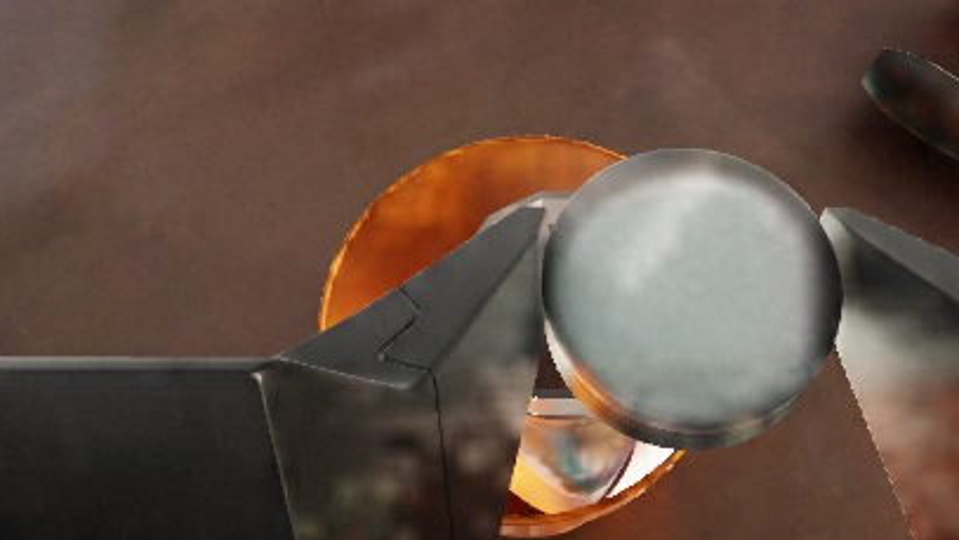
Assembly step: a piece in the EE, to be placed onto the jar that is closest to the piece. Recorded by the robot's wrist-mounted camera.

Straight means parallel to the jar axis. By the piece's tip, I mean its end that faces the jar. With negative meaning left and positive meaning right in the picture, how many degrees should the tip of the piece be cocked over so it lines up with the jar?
-4°
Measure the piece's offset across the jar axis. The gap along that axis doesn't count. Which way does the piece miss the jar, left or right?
right
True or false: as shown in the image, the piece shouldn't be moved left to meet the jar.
False
